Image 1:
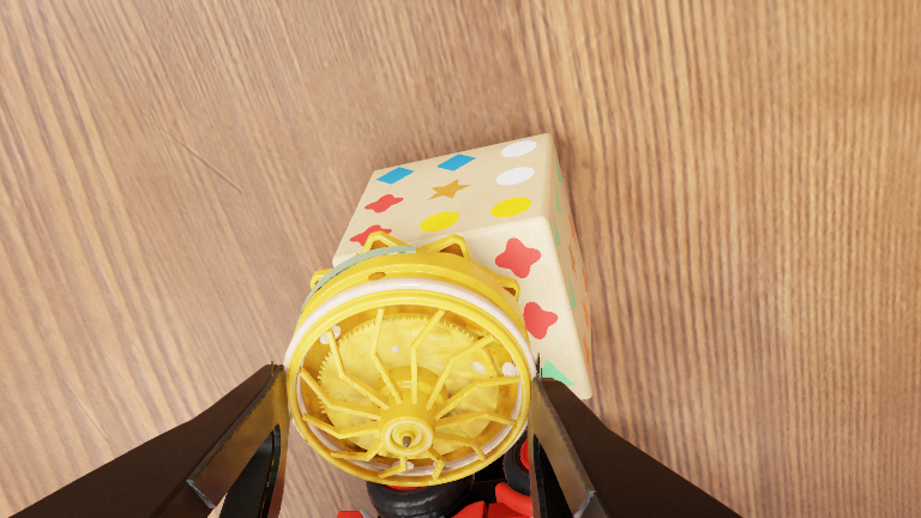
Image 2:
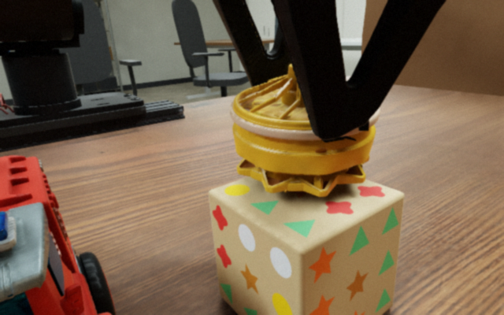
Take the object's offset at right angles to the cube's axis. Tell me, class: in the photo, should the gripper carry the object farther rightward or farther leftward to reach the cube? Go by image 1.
It should carry it farther rightward.
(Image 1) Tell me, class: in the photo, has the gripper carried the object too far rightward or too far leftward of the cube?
It has carried it too far leftward.
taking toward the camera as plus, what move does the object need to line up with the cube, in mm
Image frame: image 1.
-3.2 mm
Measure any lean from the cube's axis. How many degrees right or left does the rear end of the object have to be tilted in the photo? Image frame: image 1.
6° left.
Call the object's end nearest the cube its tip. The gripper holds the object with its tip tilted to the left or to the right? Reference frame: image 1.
The tip is tilted to the left.
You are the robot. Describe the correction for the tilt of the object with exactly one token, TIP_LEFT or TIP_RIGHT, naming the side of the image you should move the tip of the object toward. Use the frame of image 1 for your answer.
TIP_RIGHT
